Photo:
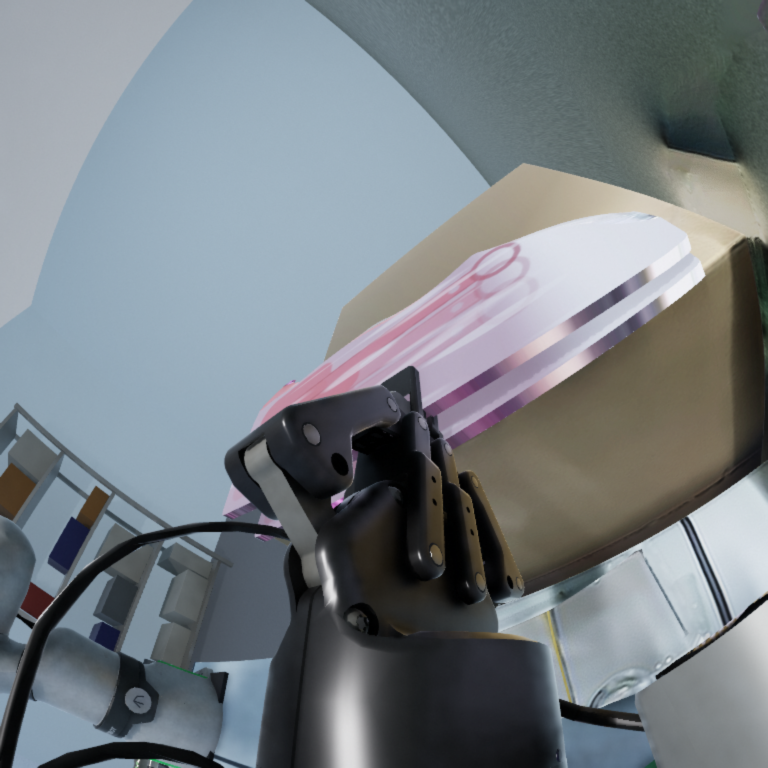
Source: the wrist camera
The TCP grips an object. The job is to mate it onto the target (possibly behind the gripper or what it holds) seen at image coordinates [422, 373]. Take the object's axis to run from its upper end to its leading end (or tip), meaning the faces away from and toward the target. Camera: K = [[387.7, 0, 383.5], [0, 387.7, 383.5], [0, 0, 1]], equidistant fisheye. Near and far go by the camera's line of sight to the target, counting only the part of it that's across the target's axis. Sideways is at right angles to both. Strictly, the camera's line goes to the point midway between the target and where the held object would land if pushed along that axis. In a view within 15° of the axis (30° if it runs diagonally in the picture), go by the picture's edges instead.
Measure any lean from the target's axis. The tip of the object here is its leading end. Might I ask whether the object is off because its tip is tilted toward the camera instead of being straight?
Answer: No

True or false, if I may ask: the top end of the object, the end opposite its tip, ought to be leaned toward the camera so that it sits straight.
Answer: False

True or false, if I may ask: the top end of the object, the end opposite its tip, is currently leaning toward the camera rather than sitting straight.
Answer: True
